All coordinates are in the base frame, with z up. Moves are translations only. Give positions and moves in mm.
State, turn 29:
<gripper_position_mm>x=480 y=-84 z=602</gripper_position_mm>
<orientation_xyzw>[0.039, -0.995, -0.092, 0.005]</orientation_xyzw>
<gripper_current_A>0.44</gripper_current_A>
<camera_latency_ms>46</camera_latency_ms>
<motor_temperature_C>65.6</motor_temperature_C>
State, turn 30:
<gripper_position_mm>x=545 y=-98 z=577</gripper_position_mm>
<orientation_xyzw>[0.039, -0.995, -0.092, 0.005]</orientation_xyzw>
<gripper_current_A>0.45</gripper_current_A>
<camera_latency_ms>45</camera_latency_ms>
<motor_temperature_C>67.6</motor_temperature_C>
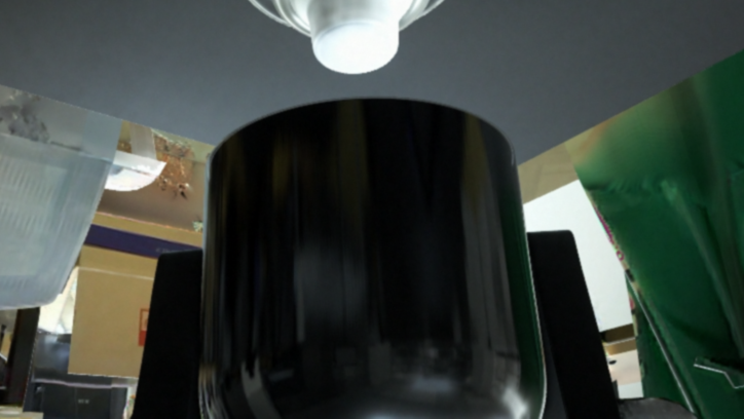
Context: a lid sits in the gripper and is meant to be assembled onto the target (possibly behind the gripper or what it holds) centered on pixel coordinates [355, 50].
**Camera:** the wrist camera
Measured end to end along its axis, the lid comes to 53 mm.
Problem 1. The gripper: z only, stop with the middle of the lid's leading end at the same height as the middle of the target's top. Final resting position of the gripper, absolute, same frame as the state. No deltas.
x=545 y=-98 z=550
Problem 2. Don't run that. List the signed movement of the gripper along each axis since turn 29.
x=65 y=-14 z=-25
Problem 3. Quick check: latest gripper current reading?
0.45 A
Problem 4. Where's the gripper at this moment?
x=545 y=-98 z=577
